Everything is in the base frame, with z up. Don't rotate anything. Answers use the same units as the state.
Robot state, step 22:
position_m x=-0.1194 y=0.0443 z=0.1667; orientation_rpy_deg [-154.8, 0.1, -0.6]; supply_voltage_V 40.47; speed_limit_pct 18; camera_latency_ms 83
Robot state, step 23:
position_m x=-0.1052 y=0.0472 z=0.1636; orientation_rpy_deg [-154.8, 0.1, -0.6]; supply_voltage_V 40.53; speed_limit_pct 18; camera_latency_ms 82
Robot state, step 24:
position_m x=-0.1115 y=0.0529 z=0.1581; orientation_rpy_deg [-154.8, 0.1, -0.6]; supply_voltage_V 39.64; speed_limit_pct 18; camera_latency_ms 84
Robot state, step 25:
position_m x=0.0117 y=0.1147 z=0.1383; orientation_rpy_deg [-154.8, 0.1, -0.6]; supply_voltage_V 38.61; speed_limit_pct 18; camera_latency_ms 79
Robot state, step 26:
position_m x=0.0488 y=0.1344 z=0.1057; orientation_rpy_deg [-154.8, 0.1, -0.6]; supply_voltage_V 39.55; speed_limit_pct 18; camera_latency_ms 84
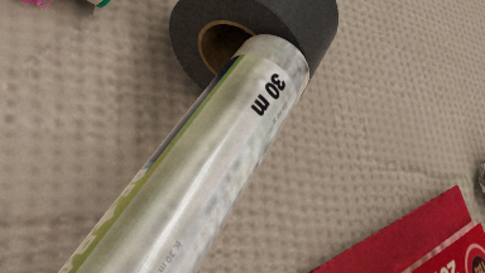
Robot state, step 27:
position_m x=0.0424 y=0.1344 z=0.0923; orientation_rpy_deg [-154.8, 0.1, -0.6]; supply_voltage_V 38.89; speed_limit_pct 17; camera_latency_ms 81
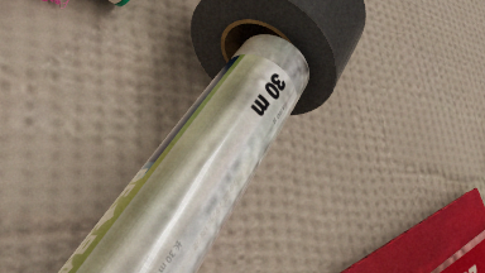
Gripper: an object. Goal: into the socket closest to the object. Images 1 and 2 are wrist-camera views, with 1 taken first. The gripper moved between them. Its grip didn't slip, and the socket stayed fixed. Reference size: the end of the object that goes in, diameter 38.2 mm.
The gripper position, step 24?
x=-0.1115 y=0.0529 z=0.1581
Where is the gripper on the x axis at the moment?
0.0424
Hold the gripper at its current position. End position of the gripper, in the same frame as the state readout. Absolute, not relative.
x=0.0424 y=0.1344 z=0.0923
